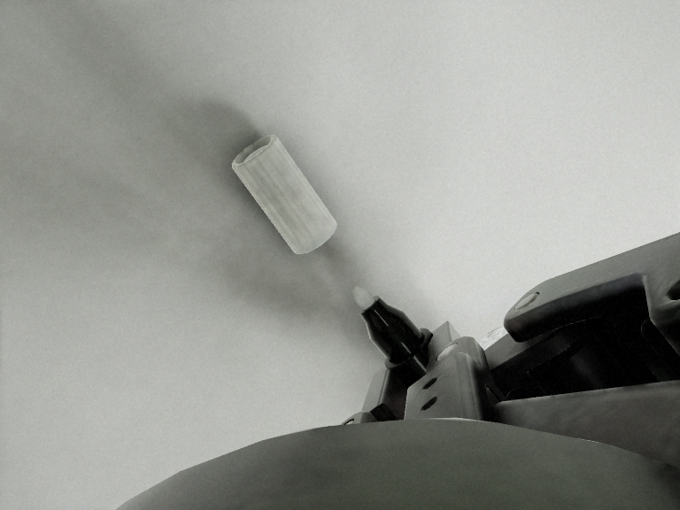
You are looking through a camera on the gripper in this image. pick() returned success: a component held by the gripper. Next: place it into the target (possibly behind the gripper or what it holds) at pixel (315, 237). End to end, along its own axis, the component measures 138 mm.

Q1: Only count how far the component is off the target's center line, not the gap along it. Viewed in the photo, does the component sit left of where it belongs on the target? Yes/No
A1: No
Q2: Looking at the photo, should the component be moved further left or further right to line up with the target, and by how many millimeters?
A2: Further left, 0.6 mm
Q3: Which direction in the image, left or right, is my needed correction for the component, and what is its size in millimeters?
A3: Left, 0.6 mm
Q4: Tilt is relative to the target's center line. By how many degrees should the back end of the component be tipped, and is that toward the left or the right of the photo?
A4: 5°, toward the left.
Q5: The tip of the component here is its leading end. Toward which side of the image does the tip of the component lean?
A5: Left
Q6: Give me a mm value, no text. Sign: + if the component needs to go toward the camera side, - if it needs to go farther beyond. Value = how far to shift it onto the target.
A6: -9.9
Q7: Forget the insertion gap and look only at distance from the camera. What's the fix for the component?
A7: Move it away from the camera.
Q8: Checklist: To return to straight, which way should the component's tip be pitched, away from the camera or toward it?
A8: The tip should be pitched 15° toward the camera.
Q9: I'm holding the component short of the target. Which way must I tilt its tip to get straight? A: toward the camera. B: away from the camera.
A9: A
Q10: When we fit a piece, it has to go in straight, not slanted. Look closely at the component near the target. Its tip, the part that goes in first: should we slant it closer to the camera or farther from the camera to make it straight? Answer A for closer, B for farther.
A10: A
